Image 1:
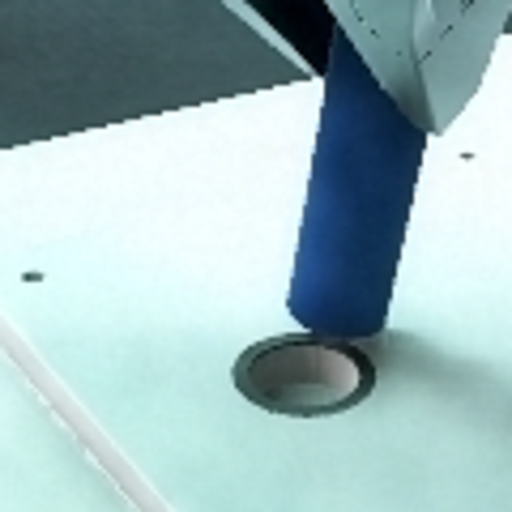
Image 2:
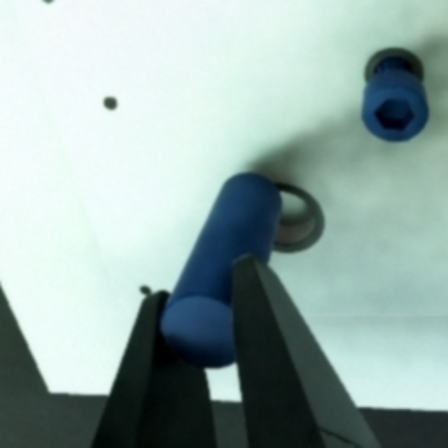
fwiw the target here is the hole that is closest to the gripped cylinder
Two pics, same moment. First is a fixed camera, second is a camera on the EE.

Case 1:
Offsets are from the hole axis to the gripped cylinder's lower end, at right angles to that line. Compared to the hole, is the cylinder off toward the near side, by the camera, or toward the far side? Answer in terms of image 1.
Toward the far side, 9.9 mm.
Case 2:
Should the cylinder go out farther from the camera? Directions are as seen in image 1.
No
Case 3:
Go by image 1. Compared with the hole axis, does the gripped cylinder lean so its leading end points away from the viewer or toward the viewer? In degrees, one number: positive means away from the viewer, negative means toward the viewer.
-2
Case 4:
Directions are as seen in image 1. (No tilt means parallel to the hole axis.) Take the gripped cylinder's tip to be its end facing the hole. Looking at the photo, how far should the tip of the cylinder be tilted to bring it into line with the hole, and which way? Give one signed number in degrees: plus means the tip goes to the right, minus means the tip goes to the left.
8°
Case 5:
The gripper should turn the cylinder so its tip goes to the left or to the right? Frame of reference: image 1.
So the tip goes to the right.
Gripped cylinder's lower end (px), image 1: (335, 313)
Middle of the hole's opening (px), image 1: (304, 373)
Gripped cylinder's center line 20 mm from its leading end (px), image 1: (358, 200)
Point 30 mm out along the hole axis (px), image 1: (308, 200)
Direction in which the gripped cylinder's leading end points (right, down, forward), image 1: [-0.22, 0.76, 0.61]
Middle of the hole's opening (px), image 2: (281, 219)
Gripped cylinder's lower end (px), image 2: (250, 200)
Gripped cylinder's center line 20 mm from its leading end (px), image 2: (235, 244)
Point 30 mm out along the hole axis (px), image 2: (261, 304)
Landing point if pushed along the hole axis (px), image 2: (254, 190)
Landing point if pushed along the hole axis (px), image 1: (334, 338)
